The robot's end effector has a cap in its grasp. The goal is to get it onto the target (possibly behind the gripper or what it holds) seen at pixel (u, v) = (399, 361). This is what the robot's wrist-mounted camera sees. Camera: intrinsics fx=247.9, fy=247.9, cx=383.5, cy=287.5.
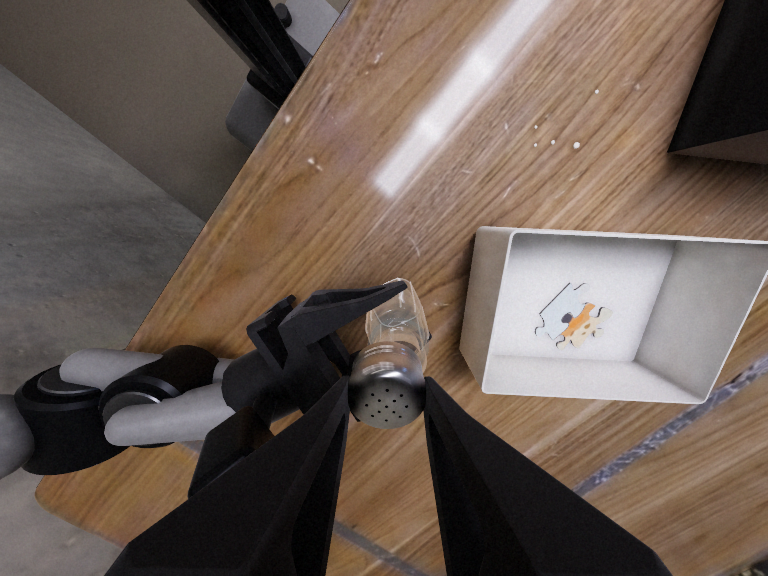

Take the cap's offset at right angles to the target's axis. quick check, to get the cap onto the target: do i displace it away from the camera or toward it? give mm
away from the camera, 5 mm

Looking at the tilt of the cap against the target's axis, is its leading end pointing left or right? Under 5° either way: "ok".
ok
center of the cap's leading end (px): (387, 370)
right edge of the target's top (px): (427, 360)
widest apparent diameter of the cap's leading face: 70 px
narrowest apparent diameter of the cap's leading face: 56 px
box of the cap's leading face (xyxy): [352, 341, 421, 397]
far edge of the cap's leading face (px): (388, 397)
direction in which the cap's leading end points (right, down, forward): [0.02, -0.37, 0.93]

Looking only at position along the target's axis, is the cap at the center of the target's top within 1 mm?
no
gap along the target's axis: 16 mm
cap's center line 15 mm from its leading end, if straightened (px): (386, 391)
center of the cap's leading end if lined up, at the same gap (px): (400, 379)
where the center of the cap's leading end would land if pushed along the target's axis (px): (387, 353)
